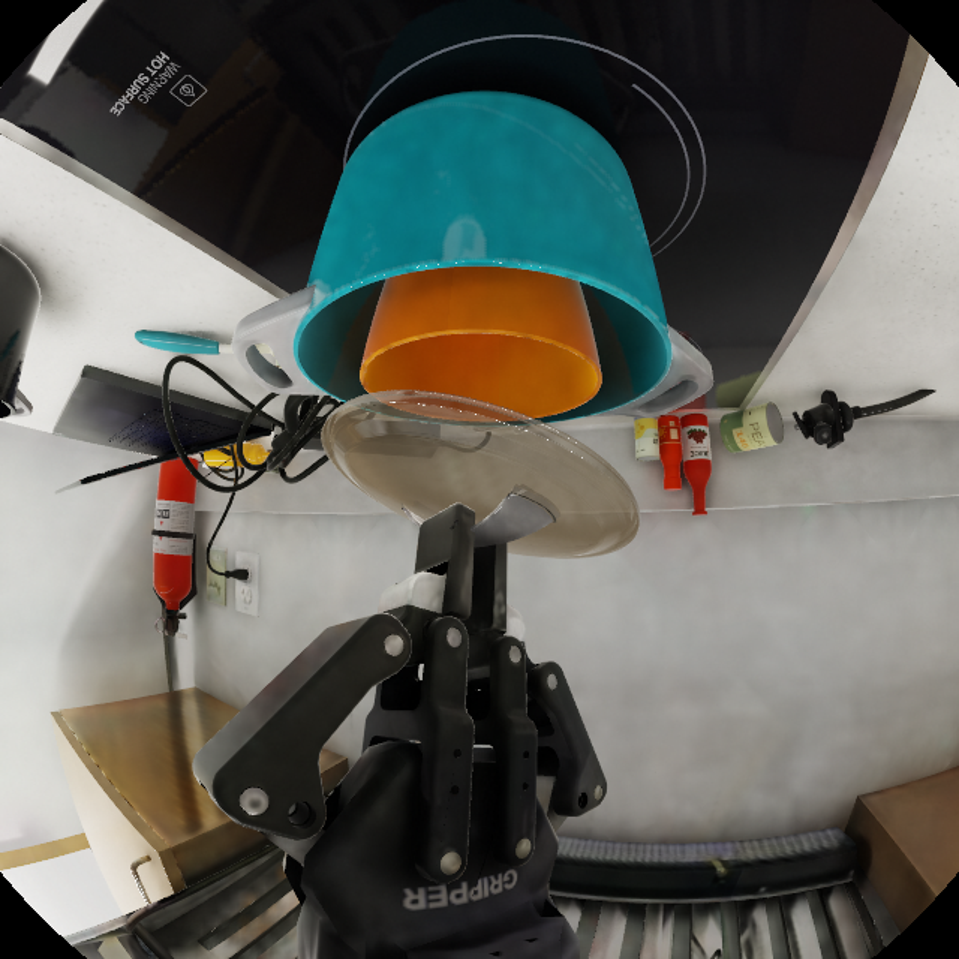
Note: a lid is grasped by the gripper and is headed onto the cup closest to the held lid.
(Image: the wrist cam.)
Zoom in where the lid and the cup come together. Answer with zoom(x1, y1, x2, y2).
zoom(240, 210, 670, 640)
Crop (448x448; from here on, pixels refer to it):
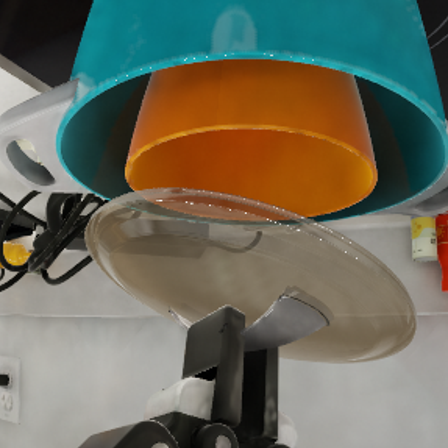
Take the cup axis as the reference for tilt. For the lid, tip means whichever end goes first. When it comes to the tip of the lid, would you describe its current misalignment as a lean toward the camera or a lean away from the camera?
Away
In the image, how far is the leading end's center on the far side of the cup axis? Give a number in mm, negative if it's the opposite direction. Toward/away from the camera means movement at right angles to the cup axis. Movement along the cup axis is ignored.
+18.0
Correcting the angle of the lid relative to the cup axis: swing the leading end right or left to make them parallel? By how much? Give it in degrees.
left, 15°
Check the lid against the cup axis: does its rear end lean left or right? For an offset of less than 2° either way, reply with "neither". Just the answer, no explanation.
left
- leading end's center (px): (247, 290)
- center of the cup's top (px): (250, 186)
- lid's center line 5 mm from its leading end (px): (243, 304)
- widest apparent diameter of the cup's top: 253 px
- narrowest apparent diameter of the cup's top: 94 px
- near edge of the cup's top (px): (252, 126)
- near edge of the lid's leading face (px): (266, 201)
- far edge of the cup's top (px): (250, 221)
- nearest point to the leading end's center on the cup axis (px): (248, 282)
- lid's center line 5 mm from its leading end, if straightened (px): (247, 305)
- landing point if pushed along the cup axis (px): (249, 204)
